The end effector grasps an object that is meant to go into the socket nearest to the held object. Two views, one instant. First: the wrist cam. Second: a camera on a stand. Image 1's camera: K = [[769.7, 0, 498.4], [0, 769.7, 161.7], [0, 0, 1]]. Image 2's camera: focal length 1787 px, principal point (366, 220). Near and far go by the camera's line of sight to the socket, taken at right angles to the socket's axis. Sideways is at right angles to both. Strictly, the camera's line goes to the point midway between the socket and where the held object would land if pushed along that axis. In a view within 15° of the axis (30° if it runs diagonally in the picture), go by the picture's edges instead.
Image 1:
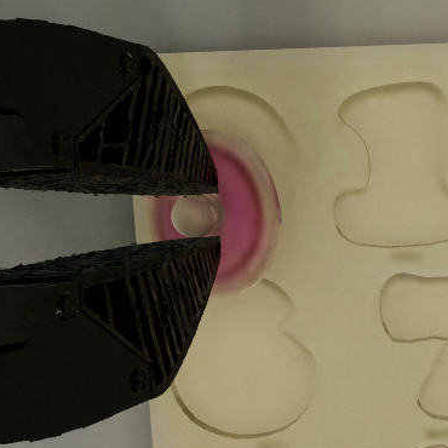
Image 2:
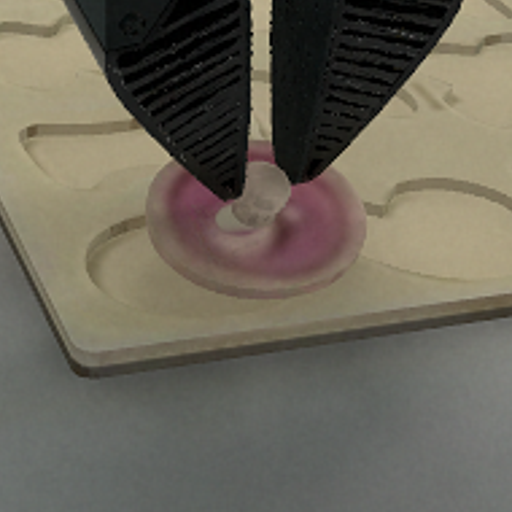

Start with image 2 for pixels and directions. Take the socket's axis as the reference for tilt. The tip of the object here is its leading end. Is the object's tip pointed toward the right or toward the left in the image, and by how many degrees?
Toward the left, 8°
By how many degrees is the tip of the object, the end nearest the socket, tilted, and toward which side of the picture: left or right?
8° to the left
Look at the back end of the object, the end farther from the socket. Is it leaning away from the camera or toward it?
Toward it
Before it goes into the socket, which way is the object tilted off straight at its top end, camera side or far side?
Camera side
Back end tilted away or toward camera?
toward
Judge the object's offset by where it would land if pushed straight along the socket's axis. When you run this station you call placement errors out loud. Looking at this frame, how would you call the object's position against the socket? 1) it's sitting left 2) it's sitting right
2
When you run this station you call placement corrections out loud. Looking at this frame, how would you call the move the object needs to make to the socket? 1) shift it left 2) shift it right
1
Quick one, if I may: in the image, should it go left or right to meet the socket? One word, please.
left
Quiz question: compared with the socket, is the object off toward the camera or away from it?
Away from it
